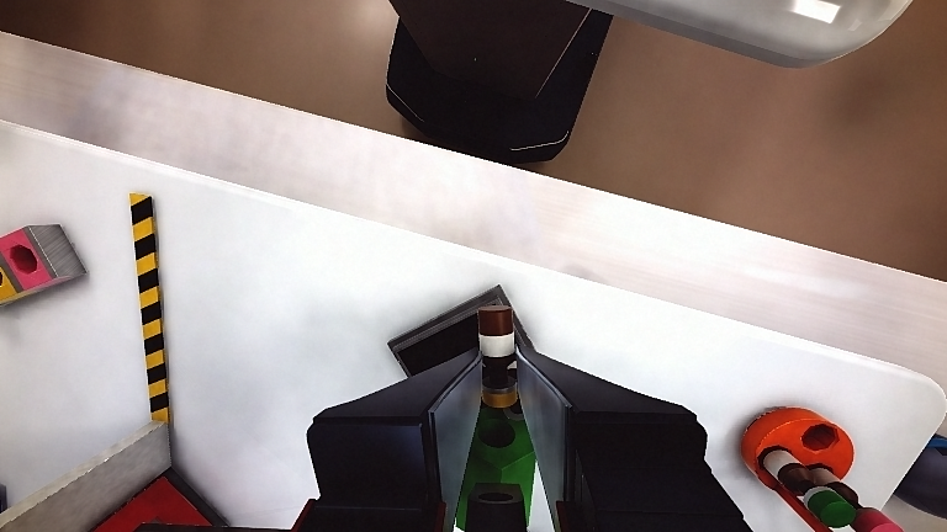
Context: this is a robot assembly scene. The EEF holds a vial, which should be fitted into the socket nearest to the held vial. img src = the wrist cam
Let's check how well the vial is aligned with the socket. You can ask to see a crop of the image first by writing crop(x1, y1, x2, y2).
crop(330, 270, 580, 520)
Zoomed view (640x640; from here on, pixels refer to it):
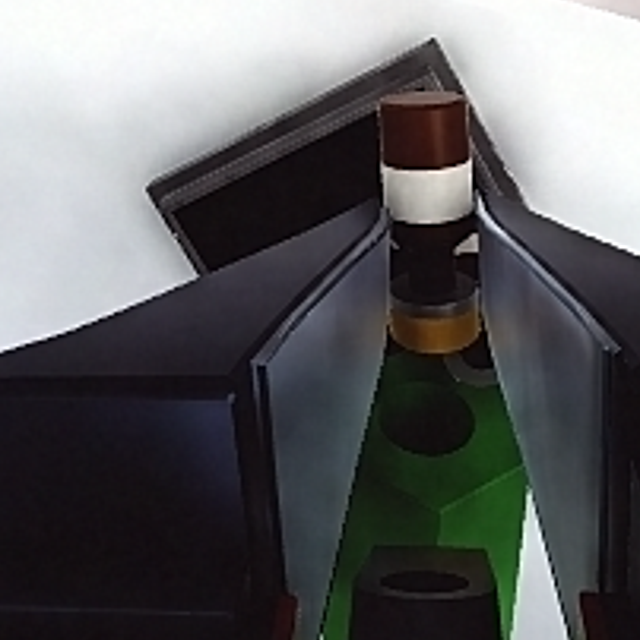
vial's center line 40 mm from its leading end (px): (423, 111)

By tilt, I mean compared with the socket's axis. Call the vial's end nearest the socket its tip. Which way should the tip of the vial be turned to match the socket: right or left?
Left

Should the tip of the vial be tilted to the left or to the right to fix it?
The tip should be tilted to the left.
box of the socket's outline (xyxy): [376, 381, 474, 455]

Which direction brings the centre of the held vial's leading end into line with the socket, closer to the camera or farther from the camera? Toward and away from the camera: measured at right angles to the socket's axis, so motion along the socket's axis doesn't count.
farther

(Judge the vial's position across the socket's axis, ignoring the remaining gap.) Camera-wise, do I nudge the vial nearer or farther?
farther
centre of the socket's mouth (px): (425, 416)

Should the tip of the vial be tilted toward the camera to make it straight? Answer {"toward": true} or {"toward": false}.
{"toward": false}

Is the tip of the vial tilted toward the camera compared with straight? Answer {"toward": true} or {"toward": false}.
{"toward": true}
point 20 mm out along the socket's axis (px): (432, 323)
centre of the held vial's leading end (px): (435, 331)

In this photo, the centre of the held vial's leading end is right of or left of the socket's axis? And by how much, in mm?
right, 0.6 mm

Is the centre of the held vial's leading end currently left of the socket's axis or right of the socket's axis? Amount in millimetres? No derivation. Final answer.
right, 0.6 mm
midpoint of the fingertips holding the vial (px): (429, 213)
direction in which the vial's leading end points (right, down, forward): [0.06, 1.00, 0.02]
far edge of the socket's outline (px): (428, 382)
